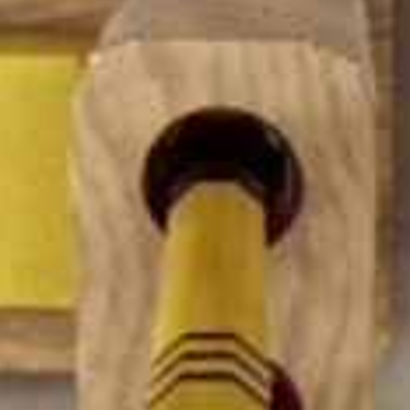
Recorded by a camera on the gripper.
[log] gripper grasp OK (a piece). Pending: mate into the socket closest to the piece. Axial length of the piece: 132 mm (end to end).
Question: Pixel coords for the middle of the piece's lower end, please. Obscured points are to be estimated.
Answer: (218, 200)
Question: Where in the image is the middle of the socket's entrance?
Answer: (221, 184)
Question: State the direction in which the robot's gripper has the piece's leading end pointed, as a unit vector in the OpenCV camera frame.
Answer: [0.03, -0.25, 0.97]
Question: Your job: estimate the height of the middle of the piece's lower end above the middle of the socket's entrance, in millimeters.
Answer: 7.0 mm
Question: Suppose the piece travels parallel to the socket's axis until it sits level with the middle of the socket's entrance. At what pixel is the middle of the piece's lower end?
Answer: (222, 183)
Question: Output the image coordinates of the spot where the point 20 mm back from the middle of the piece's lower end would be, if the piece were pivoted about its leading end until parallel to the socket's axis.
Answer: (206, 258)
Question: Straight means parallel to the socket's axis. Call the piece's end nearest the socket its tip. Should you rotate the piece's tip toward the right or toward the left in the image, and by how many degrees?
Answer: Toward the right, 4°
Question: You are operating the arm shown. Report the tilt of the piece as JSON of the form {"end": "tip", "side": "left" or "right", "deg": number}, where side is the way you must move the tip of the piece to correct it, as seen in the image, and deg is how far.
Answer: {"end": "tip", "side": "right", "deg": 4}
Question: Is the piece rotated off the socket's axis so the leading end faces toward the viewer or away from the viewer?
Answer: Toward
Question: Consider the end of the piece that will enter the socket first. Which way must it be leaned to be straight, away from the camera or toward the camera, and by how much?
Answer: Away from the camera, 3°
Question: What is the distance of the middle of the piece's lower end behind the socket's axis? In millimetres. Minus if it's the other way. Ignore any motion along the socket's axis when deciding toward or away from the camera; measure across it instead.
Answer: -0.2
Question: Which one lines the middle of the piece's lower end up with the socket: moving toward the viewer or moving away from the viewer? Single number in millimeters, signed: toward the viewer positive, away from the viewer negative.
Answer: -0.2
